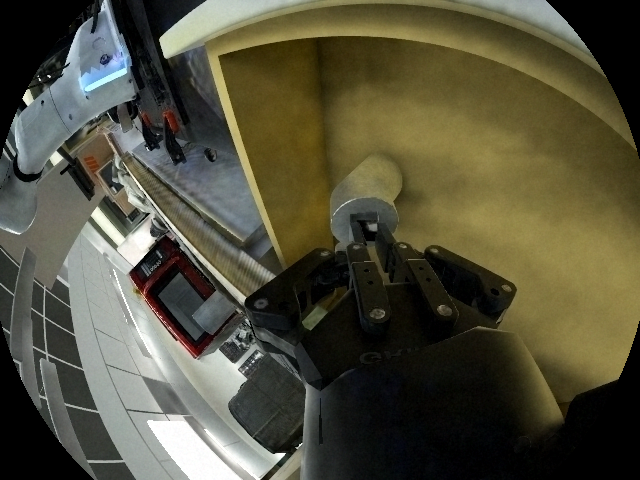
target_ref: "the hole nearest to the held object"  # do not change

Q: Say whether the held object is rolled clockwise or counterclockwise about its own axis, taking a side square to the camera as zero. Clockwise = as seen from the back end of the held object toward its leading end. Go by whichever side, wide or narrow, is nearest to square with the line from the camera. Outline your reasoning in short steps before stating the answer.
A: Across its leading end, its midline runs from [355, 230] to [377, 230]
Square to the camera, that would run from [355, 232] to [377, 228]
So it's rolled about 14° clockwise
Answer: clockwise
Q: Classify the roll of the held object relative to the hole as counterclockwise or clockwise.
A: clockwise
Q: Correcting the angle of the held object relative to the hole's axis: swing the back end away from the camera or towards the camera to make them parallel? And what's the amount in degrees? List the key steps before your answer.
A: Leading end at [366, 230]
10 mm back along its center line: [368, 238]
If it were straight, that would be at [368, 239]
The difference has a component of 0.7 px towards the camera
At about 0.91 px/mm, that's 0.7 / 0.91 = 0.8 mm
Its back end leans asin(0.8 / 10) = 5° that way, so its leading end points away from the camera
Answer: 5 degrees away
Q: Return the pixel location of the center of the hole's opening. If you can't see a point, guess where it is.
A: [365, 225]
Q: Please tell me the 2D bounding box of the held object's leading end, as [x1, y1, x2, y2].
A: [354, 219, 379, 240]
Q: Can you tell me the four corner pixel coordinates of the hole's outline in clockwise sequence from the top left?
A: [349, 214], [379, 211], [378, 235], [352, 238]
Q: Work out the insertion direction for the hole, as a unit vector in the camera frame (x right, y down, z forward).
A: [0.02, -0.72, 0.69]
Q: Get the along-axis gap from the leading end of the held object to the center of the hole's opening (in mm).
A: 4.1
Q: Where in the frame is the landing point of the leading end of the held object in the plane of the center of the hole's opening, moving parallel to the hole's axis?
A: [366, 226]
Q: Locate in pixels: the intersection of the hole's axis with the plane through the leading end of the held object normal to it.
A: [365, 228]
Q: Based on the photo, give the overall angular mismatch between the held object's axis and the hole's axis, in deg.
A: 4
